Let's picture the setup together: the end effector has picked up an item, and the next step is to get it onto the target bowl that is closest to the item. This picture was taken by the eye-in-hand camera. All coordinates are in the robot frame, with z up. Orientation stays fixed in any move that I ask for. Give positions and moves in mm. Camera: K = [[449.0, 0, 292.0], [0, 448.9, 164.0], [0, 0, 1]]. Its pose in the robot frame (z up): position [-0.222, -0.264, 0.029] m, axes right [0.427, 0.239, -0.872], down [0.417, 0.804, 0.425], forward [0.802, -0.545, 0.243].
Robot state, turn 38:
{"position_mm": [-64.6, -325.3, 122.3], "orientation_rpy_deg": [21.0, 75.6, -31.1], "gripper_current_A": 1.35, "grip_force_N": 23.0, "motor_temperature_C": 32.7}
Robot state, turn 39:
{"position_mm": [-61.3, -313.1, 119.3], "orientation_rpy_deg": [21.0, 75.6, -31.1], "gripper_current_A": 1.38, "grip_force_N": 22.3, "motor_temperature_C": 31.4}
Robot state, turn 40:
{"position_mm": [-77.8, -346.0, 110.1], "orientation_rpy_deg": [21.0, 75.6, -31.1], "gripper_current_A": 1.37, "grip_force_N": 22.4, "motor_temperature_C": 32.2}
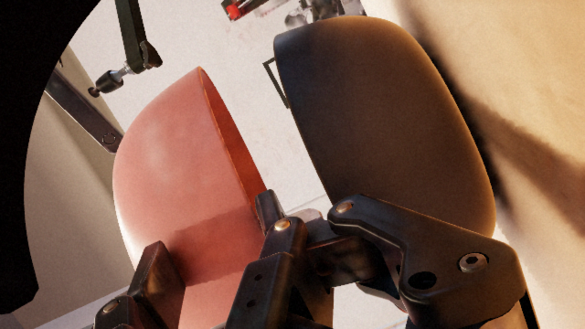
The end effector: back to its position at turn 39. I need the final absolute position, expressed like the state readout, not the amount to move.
[-61.3, -313.1, 119.3]

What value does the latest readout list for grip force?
22.4 N
